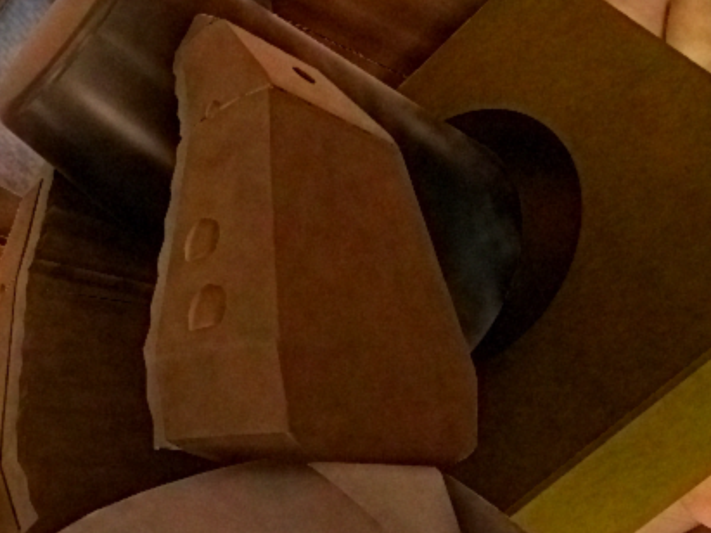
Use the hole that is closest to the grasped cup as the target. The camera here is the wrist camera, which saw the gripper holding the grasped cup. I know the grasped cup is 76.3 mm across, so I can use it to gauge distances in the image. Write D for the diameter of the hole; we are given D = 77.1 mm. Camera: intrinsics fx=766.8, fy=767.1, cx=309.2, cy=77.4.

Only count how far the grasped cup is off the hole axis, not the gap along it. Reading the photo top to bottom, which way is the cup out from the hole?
Toward the bottom
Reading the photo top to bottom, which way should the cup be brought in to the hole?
Toward the top
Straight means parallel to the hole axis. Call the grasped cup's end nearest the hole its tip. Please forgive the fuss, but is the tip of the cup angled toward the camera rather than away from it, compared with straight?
Yes
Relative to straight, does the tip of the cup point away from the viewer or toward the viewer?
toward
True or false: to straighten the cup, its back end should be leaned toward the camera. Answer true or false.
true
